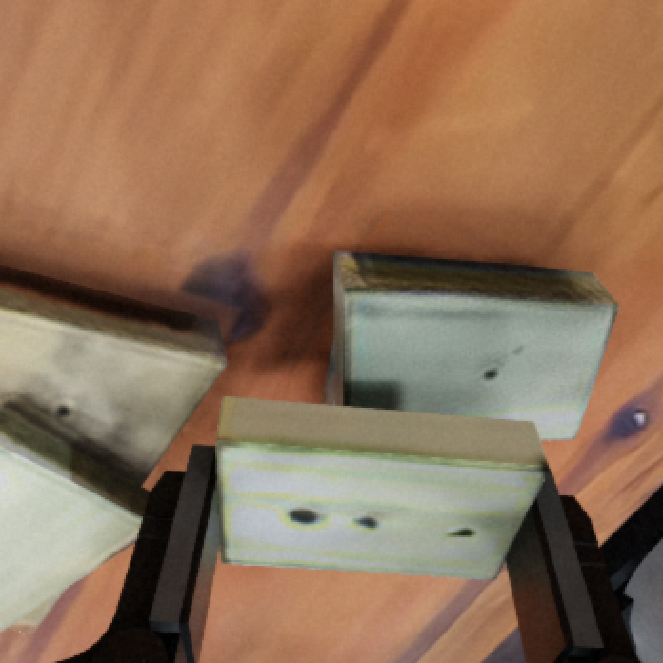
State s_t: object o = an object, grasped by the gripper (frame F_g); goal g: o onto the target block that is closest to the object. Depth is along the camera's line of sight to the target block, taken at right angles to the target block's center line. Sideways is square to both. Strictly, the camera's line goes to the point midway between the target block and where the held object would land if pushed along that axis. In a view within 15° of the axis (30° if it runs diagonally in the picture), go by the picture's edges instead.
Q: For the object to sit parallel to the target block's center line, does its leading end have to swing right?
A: no

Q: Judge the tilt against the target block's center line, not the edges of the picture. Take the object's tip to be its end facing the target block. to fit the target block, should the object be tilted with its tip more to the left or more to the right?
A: left

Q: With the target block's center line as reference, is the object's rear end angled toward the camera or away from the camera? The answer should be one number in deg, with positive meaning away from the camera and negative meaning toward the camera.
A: 1

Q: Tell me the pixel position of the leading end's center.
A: [366, 473]

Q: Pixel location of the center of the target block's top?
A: [476, 374]

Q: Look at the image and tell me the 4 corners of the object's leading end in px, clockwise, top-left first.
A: [218, 394], [538, 417], [486, 536], [226, 519]

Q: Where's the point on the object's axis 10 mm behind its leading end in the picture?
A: [367, 515]

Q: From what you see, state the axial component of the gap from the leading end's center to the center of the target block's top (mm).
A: 12.8 mm

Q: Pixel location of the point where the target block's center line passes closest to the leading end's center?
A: [499, 413]

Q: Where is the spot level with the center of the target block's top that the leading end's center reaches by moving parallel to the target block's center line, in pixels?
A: [353, 430]
